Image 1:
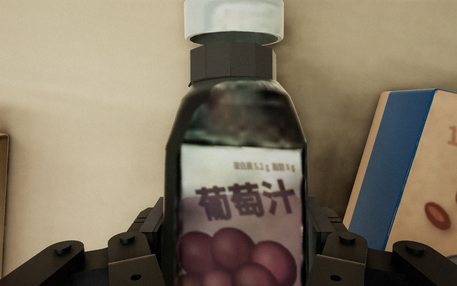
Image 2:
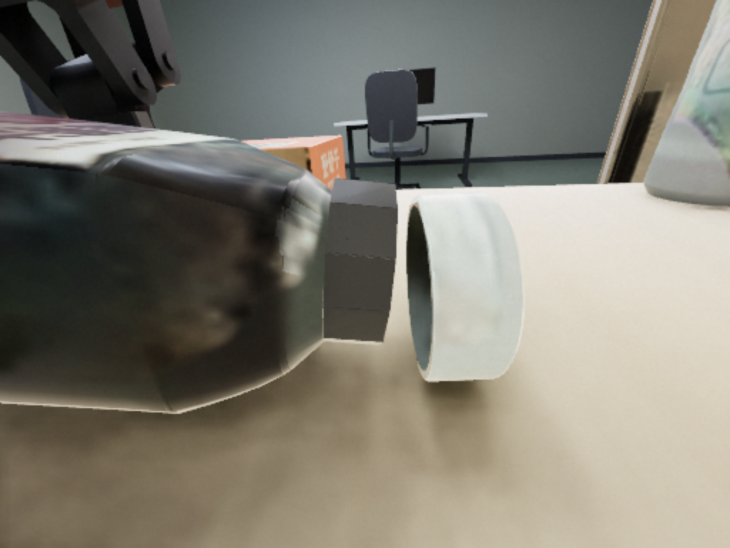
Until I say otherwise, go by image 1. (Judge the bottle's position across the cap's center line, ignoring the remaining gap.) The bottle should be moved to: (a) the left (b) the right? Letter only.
b

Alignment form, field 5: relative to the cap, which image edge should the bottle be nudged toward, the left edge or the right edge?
Right edge

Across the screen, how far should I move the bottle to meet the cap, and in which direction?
1 mm to the right

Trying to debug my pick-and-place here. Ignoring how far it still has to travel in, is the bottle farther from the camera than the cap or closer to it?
Closer

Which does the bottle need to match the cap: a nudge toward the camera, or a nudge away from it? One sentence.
It needs a nudge away from the camera.

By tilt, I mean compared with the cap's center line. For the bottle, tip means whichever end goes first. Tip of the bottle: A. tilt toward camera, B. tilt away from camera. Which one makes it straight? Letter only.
A

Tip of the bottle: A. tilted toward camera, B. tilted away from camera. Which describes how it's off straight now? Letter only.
B

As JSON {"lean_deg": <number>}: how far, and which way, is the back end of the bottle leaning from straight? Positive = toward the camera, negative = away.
{"lean_deg": 9}
